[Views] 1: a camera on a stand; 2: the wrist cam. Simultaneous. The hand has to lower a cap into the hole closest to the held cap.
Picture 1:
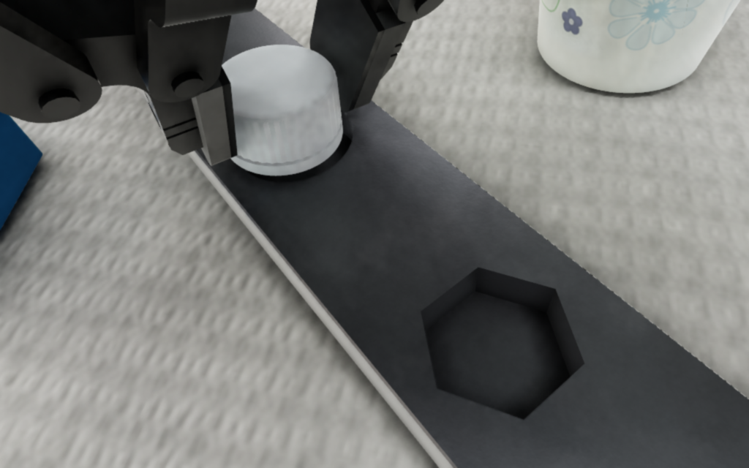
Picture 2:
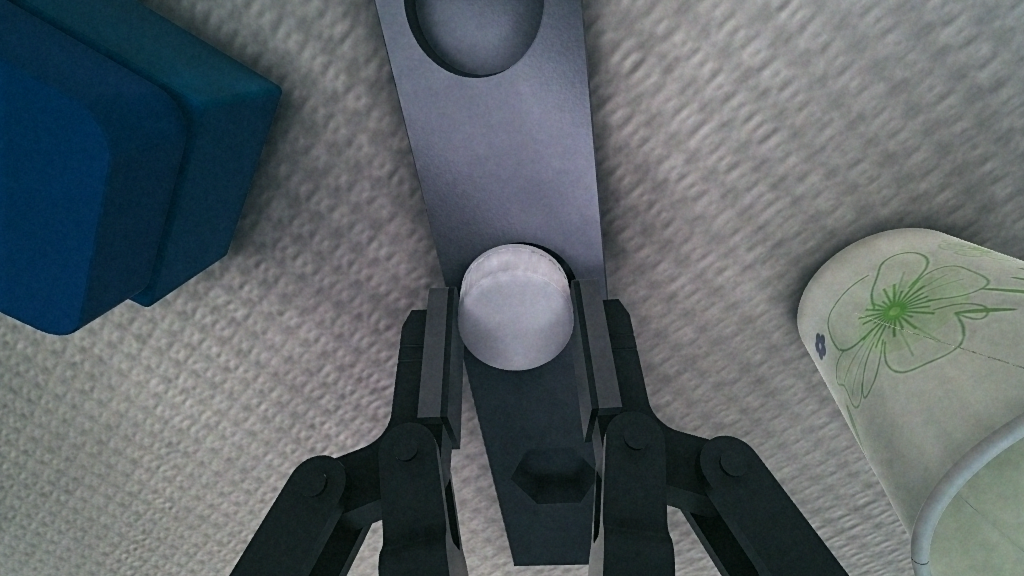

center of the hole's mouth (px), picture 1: (293, 136)
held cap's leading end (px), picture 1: (284, 134)
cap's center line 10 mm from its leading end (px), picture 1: (277, 104)
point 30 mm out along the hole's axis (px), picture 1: (264, 40)
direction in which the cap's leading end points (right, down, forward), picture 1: [0.02, 0.62, 0.79]
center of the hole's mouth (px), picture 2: (522, 293)
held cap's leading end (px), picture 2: (515, 293)
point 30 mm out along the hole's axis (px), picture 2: (515, 349)
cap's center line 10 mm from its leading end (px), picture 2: (515, 310)
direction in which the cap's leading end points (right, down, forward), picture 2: [-0.01, -0.45, 0.89]
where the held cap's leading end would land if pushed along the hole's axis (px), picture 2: (515, 291)
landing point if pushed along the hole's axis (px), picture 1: (285, 138)

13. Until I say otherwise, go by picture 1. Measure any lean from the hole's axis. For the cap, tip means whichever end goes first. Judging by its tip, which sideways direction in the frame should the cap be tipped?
Right

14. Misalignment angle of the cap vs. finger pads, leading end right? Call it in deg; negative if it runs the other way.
0.3

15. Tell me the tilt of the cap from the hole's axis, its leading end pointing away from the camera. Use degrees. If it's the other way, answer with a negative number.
-1.4

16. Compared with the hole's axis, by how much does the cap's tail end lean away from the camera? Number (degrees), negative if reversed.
1.4

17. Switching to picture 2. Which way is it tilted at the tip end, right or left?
left
